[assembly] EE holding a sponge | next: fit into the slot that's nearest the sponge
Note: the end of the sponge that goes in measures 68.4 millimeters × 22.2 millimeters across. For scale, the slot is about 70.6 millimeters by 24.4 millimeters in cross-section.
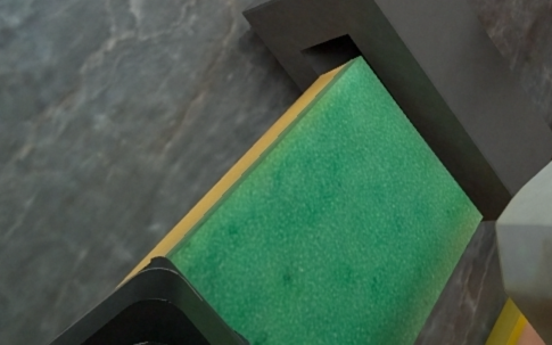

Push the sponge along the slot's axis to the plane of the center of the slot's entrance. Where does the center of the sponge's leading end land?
[407, 133]

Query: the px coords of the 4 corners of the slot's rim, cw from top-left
[298, 49], [347, 33], [462, 190], [409, 196]

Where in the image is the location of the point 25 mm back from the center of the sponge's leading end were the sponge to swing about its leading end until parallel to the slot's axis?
[368, 201]

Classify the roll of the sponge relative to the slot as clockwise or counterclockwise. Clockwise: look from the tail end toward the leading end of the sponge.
Counterclockwise

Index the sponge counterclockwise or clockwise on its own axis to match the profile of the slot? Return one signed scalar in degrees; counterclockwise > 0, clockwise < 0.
-7

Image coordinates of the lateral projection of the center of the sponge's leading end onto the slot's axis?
[375, 130]

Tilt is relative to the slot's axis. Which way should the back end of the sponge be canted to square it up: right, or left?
It should be canted right.

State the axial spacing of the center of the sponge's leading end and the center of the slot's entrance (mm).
4.7

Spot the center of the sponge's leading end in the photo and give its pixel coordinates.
[401, 143]

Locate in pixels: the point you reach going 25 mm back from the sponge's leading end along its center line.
[362, 197]

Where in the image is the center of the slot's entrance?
[381, 120]

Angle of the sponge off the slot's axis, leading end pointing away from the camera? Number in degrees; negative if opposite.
0
